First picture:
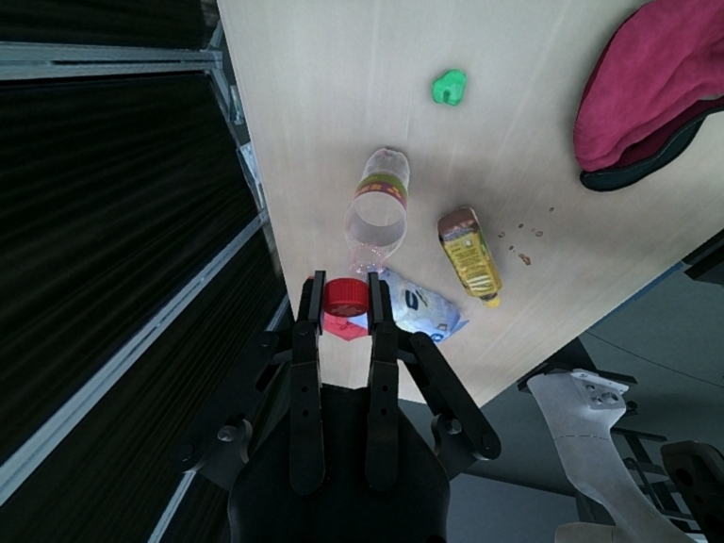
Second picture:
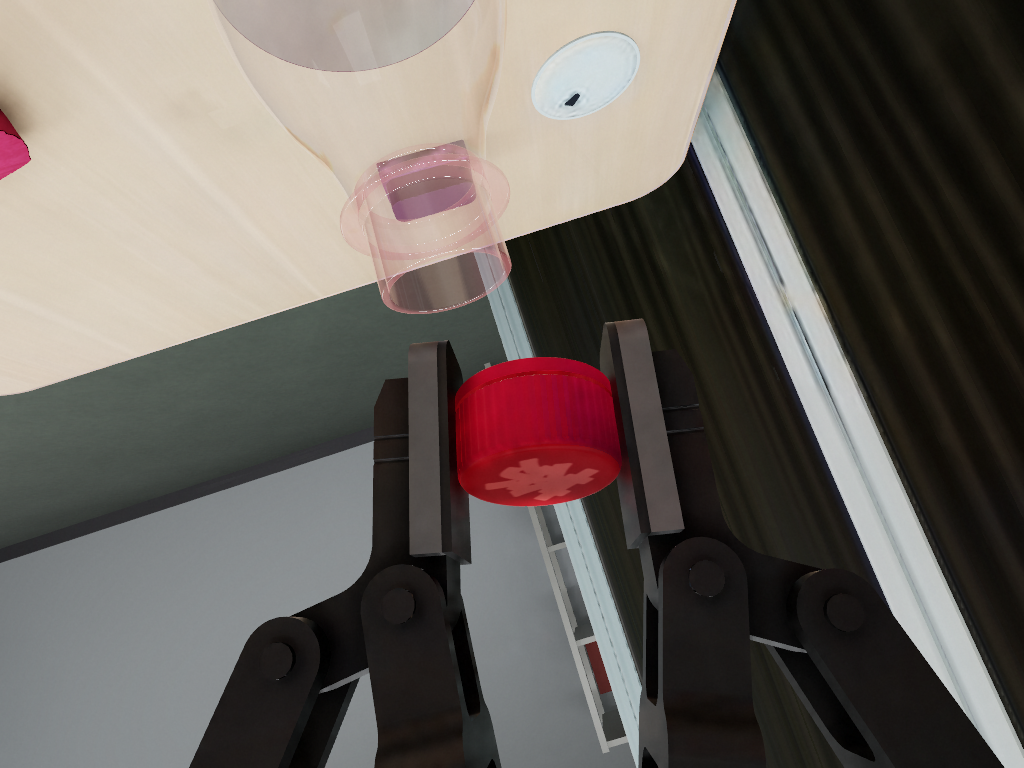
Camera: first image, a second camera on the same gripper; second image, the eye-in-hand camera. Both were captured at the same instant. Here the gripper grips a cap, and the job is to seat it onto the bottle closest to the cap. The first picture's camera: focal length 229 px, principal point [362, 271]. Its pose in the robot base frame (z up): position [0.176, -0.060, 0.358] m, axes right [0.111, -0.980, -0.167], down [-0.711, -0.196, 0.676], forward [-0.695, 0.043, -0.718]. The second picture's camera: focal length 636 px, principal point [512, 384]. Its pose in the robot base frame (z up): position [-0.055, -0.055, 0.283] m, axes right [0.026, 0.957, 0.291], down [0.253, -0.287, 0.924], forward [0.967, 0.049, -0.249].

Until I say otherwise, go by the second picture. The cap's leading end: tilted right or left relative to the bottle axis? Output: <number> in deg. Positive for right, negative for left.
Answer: 11
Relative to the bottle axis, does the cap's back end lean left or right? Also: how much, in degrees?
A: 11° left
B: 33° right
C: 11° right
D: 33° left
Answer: A
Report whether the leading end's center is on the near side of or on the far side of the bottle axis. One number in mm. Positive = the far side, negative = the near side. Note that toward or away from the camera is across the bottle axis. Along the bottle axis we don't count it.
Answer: 7.1
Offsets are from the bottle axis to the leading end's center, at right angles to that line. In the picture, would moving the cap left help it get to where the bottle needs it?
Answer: Yes
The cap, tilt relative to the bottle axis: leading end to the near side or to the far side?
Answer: far side
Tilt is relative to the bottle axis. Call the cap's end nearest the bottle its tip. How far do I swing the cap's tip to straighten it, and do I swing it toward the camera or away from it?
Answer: 17°, toward the camera
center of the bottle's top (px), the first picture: [364, 273]
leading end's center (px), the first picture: [346, 287]
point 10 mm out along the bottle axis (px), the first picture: [362, 282]
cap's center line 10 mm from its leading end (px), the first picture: [346, 301]
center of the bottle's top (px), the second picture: [448, 284]
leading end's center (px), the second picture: [533, 399]
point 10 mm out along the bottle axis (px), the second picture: [462, 333]
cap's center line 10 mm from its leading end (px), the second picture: [537, 447]
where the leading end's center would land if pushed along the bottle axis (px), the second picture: [496, 285]
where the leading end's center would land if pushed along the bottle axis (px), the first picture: [353, 264]
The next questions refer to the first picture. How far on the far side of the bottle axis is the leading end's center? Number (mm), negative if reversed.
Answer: -5.9
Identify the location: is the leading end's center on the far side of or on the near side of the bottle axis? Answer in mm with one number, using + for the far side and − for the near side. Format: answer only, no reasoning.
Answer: -5.9
